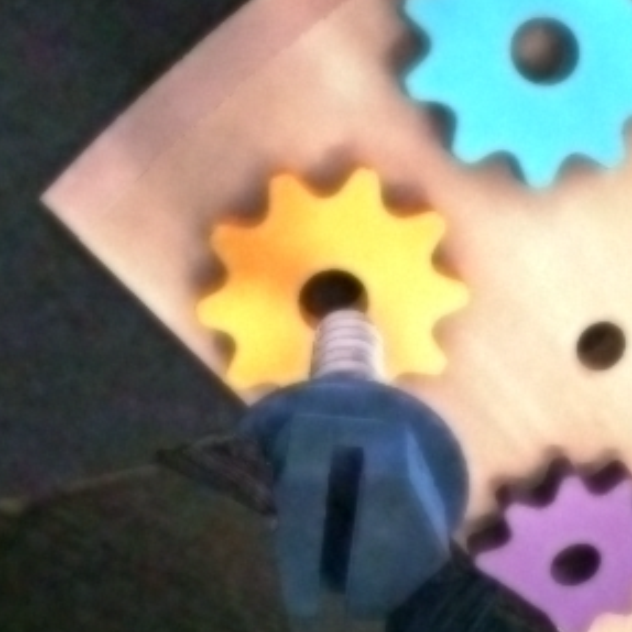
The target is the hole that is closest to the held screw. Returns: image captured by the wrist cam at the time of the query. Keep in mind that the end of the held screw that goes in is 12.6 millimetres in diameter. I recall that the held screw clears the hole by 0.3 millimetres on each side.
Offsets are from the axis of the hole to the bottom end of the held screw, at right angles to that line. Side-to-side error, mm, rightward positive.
1 mm
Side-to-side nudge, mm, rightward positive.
-1 mm
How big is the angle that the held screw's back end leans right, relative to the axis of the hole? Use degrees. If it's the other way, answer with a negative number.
-6
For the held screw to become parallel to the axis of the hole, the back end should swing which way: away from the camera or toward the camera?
toward
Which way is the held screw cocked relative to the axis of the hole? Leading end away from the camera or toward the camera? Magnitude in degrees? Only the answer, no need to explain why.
toward, 4°
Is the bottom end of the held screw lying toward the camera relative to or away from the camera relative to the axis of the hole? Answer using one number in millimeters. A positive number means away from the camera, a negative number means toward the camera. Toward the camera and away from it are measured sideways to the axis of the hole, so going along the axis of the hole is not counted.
4
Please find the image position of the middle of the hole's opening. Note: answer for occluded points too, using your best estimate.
(333, 303)
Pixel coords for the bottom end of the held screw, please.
(346, 334)
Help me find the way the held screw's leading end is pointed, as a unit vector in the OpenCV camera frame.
[0.00, -0.62, 0.78]
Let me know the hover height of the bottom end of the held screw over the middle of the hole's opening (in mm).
9 mm
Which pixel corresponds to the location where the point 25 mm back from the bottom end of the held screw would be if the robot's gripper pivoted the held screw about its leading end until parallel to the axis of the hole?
(357, 390)
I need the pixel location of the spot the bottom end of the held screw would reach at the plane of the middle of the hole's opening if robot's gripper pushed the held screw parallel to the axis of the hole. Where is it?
(343, 318)
